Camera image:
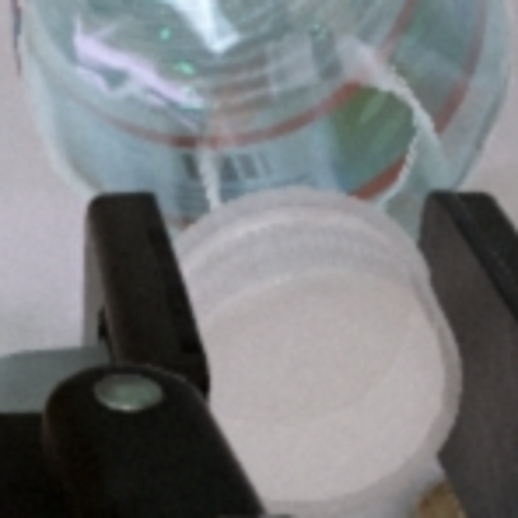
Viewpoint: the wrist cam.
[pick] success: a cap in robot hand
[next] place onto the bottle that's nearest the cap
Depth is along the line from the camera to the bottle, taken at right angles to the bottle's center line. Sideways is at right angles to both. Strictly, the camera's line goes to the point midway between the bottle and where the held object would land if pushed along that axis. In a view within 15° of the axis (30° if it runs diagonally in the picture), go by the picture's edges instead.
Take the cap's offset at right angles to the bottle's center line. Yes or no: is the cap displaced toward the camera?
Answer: No

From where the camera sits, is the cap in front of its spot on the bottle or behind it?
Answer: behind

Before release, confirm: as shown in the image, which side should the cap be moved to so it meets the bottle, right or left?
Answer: Right
